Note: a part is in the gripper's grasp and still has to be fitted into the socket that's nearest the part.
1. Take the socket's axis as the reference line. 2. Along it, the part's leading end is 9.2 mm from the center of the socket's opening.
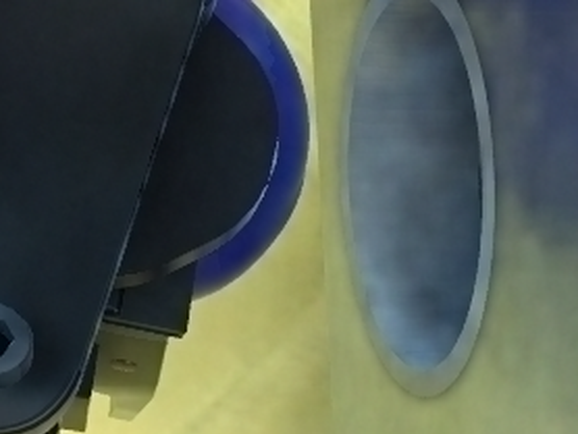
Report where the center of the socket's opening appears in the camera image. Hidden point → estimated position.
[409, 186]
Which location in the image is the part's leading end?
[305, 177]
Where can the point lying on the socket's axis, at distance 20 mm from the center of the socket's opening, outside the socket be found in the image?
[230, 187]
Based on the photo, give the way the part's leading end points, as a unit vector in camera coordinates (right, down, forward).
[0.95, 0.23, 0.19]
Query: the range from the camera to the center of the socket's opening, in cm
16.5 cm
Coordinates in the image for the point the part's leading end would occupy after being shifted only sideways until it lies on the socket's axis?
[329, 186]
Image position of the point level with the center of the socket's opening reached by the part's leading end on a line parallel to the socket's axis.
[382, 177]
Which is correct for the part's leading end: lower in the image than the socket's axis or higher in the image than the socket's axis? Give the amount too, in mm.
Higher, 1.0 mm
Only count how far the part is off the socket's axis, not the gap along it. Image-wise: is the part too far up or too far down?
Too far up
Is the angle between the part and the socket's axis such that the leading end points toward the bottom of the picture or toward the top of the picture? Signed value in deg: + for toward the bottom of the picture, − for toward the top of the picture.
15
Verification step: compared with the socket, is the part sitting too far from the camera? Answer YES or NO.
YES
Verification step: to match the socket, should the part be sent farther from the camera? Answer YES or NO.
NO
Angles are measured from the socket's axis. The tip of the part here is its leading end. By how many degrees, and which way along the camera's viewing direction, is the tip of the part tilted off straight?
19° toward the camera
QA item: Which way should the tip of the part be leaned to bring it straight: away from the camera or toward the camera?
The tip should be leaned 19° away from the camera.
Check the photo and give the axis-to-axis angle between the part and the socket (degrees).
24 deg
